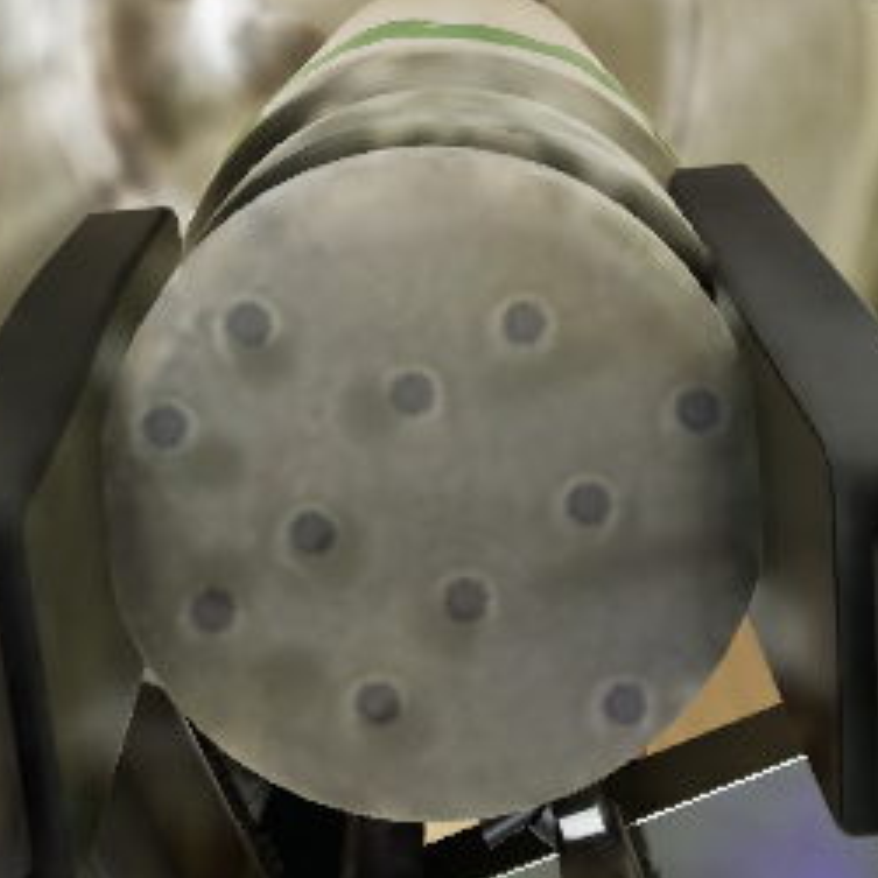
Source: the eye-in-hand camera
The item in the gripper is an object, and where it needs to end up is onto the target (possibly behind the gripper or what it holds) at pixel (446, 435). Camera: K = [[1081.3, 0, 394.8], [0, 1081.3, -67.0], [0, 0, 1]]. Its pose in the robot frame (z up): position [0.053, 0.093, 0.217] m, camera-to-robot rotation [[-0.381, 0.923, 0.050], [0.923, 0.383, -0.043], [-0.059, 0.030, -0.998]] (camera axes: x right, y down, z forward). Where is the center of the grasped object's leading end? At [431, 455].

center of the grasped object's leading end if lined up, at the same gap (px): [445, 457]
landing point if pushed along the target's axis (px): [432, 433]
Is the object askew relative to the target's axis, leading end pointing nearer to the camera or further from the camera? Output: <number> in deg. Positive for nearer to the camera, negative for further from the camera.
0
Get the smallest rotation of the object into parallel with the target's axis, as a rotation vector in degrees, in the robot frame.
[3, 1, 0]
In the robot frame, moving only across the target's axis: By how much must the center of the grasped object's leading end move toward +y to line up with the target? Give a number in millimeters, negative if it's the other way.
1
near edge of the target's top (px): [457, 117]
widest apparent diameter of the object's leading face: 634 px
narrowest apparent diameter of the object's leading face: 618 px
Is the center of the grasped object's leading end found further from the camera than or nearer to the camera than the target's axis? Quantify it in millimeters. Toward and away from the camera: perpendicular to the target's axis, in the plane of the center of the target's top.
0 mm
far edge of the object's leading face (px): [420, 766]
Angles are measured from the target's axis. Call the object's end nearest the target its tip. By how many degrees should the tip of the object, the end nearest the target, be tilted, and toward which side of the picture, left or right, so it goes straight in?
3° to the right
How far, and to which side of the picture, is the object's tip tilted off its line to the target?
3° to the left
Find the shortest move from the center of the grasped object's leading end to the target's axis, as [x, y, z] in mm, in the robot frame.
[-0.2, 0.9, 0.0]
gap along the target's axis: 3 mm
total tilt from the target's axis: 3°
